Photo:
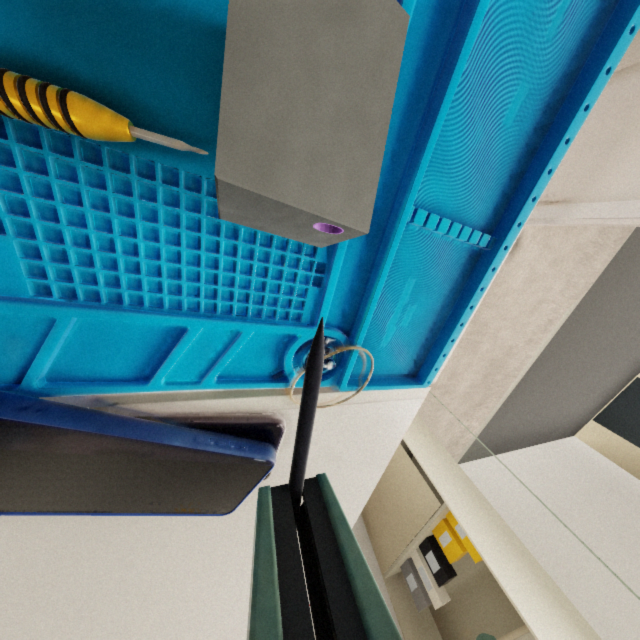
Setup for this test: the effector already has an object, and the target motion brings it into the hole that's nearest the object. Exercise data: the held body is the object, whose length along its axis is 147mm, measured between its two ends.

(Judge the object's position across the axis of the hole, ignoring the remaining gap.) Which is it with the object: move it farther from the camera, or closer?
Move it closer to the camera, 2 mm.

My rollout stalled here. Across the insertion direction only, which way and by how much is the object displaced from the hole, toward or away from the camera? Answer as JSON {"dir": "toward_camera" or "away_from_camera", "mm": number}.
{"dir": "away_from_camera", "mm": 2}

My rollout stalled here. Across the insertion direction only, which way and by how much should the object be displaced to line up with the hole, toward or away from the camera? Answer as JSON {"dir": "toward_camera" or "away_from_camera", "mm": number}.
{"dir": "toward_camera", "mm": 2}

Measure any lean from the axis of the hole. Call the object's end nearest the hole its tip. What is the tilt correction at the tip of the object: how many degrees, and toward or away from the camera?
4° away from the camera

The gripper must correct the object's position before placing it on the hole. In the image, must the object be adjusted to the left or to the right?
To the left

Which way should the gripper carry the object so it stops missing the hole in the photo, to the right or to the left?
It should carry it to the left.

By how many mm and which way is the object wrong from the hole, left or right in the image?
3 mm right
